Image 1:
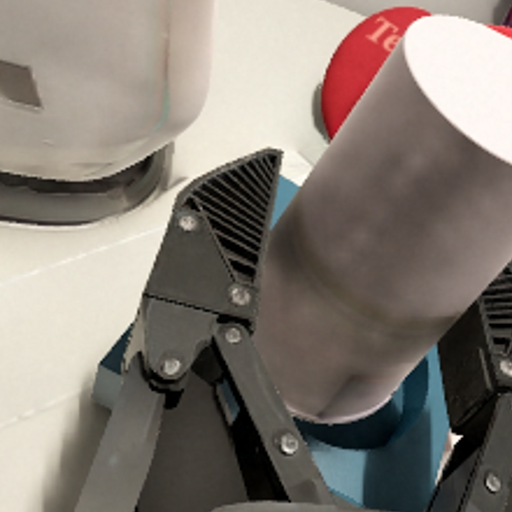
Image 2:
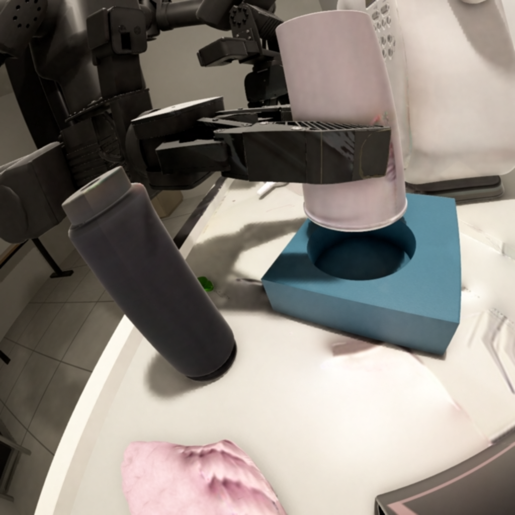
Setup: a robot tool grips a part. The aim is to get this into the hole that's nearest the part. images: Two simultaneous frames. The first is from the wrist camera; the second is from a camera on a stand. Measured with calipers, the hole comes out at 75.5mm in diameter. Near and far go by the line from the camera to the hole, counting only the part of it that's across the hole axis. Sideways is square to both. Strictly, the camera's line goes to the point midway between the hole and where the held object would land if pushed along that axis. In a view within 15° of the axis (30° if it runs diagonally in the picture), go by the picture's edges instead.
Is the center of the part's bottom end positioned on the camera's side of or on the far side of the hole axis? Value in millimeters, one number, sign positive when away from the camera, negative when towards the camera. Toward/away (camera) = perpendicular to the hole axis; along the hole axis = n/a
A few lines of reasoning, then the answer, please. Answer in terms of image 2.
Image 2: leading end at (355, 202), hole at (361, 240)
Image 1: leading end at (320, 326), hole at (349, 354)
Let g be the gap along the axis, d the offset away from image 2's camera, and s the offset to the right in image 2
s ≈ -1.9 mm
In image 2 it looks 26.7 mm out along the axis: 0.8 g + 0.6 d = 26.7
In image 1 it looks -0.4 mm out along the axis: 0.56 g - 0.47 d + 0.68 s = -0.4
Solving: g = 18.4 mm, d = 20.0 mm
Answer: +20.0
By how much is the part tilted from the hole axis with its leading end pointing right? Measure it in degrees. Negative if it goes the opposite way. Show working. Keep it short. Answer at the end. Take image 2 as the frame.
Leading end at (355, 202)
50 mm back along its center line: (347, 132)
If it were straight, that would be at (345, 132)
The difference has a component of 2.4 px right
At about 1.59 px/mm, that's 2.4 / 1.59 = 1.5 mm
Its rear end leans asin(1.5 / 50) = 2° that way, so its leading end points left
Answer: -2
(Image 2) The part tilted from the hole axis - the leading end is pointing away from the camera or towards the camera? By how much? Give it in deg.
0°
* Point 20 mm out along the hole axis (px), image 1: (369, 333)
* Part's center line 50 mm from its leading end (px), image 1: (376, 252)
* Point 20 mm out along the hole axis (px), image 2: (359, 215)
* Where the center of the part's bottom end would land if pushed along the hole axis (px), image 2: (357, 224)
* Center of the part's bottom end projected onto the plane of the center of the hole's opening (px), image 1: (303, 347)
